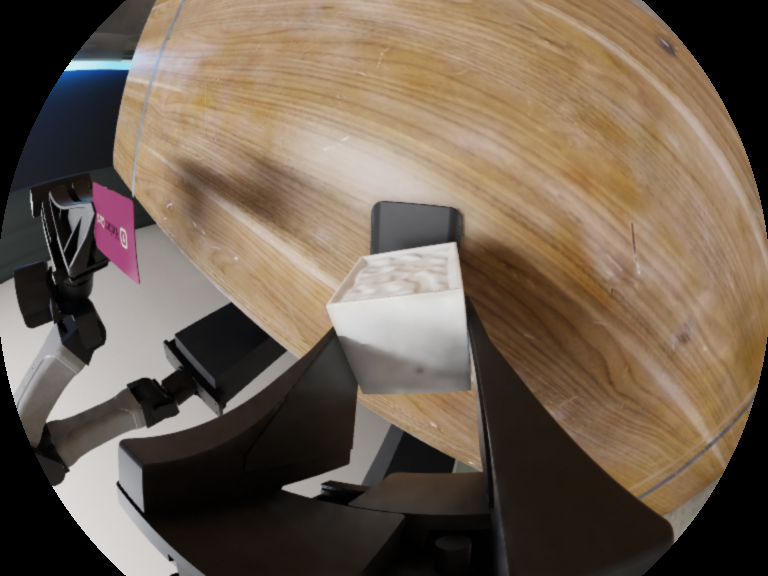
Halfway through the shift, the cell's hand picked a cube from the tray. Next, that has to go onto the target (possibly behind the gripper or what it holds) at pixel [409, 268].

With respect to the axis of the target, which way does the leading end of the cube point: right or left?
left
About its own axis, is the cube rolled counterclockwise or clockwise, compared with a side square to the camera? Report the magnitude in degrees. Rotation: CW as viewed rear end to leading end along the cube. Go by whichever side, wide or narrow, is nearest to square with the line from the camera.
counterclockwise, 19.9°
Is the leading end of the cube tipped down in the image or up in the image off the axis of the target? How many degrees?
up, 6.4°
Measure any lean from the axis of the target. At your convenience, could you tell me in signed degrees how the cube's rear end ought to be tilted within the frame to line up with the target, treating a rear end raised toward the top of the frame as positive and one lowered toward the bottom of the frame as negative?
+6.4°
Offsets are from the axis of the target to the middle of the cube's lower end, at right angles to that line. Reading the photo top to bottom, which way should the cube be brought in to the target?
Toward the top
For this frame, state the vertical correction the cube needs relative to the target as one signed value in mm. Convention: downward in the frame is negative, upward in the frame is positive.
+2.1 mm
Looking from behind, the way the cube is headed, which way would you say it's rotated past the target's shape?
Counterclockwise.
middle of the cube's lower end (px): (416, 291)
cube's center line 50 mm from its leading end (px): (404, 349)
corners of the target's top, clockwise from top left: (377, 200), (453, 207), (438, 331), (374, 317)
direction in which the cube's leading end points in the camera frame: [0.20, -0.47, 0.86]
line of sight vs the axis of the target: 23.2°
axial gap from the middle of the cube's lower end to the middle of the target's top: 34.2 mm
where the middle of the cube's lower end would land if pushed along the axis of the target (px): (428, 273)
